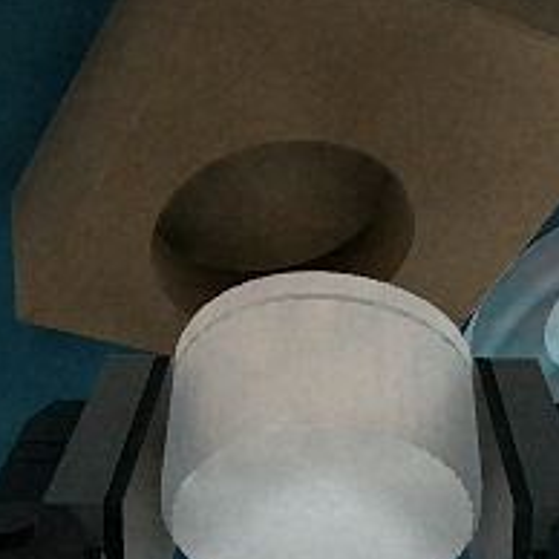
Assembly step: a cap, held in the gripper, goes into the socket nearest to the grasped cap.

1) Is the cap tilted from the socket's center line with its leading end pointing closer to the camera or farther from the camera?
farther

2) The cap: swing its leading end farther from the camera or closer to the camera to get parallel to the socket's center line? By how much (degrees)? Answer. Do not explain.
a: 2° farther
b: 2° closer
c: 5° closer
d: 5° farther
b

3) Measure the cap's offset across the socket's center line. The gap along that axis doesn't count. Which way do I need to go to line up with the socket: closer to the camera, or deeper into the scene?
Deeper into the scene.

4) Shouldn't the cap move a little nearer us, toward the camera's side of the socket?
No

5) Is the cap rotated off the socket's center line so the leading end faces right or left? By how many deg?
11° right

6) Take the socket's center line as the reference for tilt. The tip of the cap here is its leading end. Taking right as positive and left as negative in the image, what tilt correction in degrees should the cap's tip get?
-11°

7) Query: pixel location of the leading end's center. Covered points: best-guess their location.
(323, 369)

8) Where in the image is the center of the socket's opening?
(285, 242)

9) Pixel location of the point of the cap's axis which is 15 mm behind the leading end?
(323, 479)

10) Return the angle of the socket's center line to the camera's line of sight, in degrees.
44

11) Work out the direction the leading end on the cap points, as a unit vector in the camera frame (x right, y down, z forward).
[-0.01, -0.67, 0.74]

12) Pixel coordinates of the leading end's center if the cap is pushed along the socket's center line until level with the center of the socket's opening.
(283, 208)
